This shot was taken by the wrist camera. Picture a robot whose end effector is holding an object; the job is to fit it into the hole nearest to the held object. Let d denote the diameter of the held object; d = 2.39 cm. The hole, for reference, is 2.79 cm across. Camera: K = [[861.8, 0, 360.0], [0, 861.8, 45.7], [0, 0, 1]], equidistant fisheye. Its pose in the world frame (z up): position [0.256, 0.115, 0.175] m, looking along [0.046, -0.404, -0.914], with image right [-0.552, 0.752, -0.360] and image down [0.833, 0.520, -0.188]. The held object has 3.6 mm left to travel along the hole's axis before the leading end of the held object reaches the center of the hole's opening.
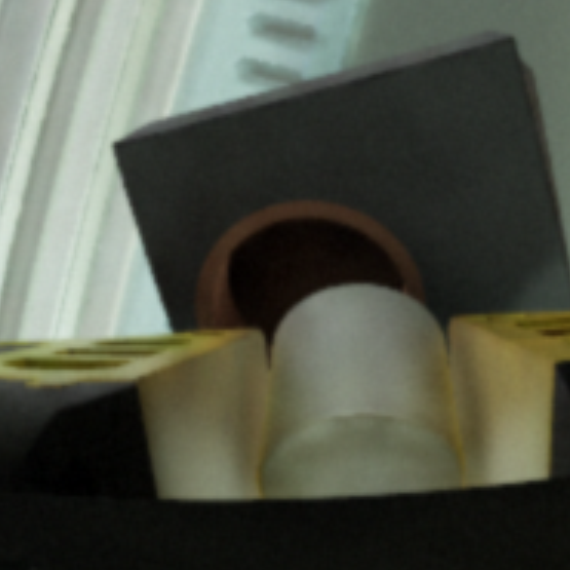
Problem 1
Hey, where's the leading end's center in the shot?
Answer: (359, 355)

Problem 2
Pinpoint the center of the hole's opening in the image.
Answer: (309, 312)

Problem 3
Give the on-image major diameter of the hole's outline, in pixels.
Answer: 198

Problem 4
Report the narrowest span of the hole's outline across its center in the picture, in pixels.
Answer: 181

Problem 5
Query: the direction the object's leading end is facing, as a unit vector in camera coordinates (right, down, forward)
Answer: [-0.01, -0.29, 0.96]

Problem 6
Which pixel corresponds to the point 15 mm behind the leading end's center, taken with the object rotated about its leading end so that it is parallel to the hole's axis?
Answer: (358, 404)

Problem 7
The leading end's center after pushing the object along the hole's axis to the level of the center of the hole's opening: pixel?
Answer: (359, 345)

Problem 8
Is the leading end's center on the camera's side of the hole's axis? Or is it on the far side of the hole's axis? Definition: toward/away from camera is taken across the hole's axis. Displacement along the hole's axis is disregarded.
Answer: Far side

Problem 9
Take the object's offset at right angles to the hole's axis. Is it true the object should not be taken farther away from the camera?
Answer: Yes

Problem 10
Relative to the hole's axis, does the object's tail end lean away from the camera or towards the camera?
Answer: Away

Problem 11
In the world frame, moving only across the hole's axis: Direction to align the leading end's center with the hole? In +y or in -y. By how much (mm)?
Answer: 8 mm -y

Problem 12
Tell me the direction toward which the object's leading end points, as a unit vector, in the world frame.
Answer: [-0.19, -0.55, -0.81]

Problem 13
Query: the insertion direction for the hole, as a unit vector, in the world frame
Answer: [0.00, -0.43, -0.90]

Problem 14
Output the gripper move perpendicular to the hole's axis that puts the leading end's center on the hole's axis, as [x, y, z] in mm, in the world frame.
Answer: [-0.5, -7.8, 3.7]
